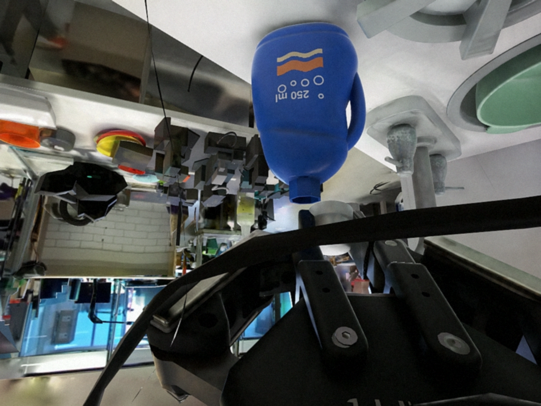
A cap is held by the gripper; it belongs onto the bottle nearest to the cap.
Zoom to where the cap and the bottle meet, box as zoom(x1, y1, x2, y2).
zoom(260, 160, 410, 310)
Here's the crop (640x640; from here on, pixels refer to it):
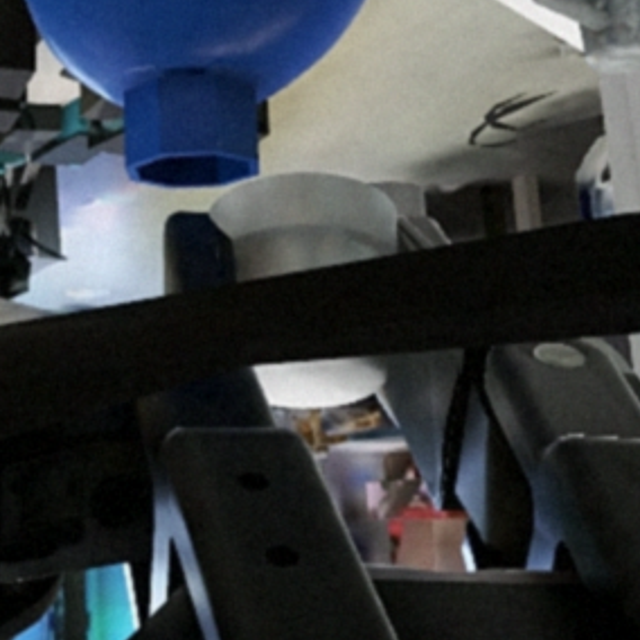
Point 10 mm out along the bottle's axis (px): (195, 240)
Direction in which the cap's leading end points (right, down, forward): [0.05, -0.86, 0.50]
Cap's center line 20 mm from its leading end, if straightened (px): (309, 367)
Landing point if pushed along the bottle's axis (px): (296, 153)
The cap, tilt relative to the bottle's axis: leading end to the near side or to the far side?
Far side
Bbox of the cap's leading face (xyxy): [207, 169, 396, 259]
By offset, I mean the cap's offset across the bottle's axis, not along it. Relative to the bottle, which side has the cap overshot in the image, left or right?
Right
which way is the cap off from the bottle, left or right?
right
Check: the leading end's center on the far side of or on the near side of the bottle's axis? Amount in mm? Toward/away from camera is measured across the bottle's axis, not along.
Near side, 6.5 mm
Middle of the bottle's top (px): (193, 171)
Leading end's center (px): (300, 217)
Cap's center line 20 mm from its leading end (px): (309, 357)
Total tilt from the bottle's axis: 15.1°
